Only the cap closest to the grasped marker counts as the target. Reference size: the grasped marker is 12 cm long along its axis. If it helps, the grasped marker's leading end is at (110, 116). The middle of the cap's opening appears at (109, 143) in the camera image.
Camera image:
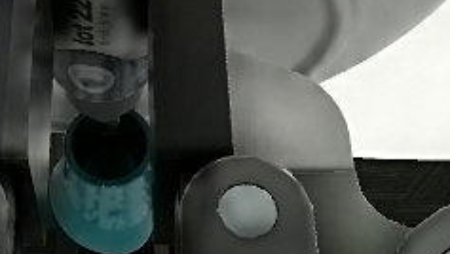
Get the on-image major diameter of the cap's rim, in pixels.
76

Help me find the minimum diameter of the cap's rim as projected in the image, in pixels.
71

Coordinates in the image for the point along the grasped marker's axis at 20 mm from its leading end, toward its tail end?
(108, 63)

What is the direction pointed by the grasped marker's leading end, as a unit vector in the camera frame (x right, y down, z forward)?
[-0.01, 0.48, 0.88]

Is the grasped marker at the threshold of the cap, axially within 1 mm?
No

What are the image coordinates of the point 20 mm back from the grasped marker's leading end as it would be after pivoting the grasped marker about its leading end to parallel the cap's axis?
(109, 62)

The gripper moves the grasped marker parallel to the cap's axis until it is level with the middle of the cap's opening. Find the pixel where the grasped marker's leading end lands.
(110, 154)

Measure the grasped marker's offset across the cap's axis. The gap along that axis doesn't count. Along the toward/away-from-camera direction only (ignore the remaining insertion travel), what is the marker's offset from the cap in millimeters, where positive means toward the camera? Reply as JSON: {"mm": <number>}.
{"mm": 2}

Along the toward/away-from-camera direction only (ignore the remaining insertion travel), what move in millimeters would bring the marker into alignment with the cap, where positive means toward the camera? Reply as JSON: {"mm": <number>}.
{"mm": -2}

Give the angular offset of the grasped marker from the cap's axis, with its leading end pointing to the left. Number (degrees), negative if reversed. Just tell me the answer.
-0.5
